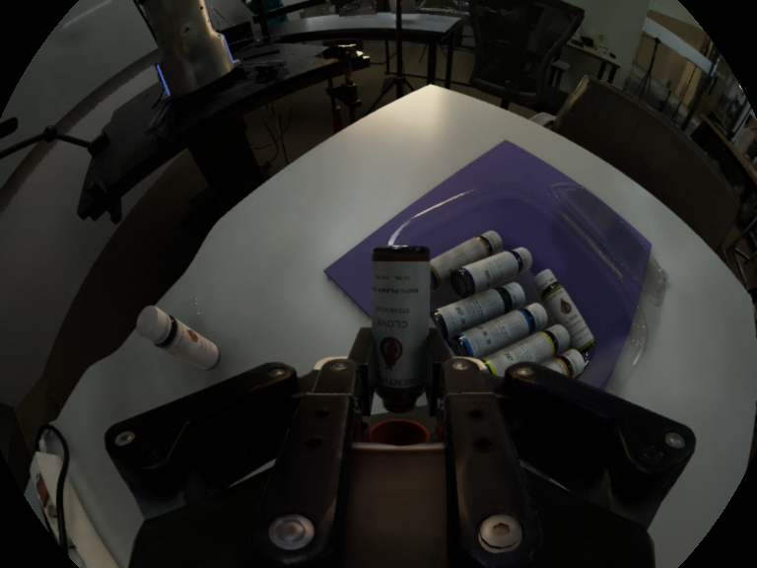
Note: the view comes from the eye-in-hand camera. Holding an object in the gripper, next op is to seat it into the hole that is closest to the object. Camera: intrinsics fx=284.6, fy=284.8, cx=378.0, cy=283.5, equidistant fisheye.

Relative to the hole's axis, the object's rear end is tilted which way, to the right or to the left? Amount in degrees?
1° left

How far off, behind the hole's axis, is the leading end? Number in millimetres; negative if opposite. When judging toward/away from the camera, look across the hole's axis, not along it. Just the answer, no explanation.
7

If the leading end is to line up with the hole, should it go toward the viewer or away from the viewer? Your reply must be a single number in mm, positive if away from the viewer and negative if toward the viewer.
-7

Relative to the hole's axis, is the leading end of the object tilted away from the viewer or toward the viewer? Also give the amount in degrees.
1° away
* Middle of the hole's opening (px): (399, 434)
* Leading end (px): (399, 404)
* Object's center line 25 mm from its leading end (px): (400, 353)
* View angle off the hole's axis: 54°
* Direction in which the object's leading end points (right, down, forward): [0.00, 0.99, 0.10]
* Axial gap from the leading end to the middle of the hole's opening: 12 mm
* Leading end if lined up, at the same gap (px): (400, 412)
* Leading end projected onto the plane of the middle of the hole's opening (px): (397, 426)
